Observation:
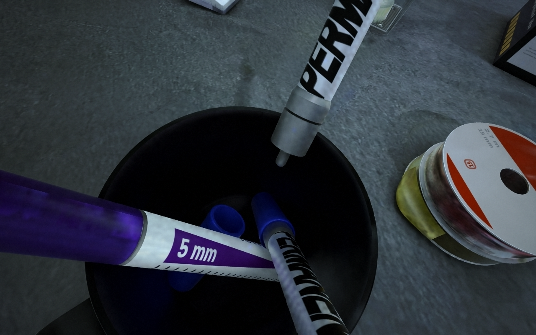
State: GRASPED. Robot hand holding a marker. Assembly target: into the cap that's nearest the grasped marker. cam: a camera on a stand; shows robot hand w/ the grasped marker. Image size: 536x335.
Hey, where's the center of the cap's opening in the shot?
(228, 219)
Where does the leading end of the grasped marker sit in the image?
(278, 165)
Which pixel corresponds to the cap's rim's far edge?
(235, 211)
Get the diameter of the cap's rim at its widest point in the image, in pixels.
34 px
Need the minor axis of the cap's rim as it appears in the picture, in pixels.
22 px
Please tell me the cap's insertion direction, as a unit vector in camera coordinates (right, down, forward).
[-0.57, 0.71, 0.40]
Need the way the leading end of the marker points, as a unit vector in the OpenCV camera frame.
[-0.38, 0.83, 0.42]
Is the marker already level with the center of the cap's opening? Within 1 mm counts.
No
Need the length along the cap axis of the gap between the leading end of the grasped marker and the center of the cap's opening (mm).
35.5 mm
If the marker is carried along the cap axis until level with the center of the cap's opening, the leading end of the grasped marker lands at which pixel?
(227, 228)
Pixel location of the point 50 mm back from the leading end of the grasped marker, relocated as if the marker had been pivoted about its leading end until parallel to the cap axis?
(390, 30)
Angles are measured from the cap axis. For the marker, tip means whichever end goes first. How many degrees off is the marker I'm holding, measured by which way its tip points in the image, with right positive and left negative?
13°
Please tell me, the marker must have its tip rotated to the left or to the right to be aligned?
To the left.
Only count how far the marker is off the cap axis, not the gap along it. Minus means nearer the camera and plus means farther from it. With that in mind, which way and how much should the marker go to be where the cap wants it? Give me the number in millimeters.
+5.0 mm
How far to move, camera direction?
5.0 mm away from the camera.
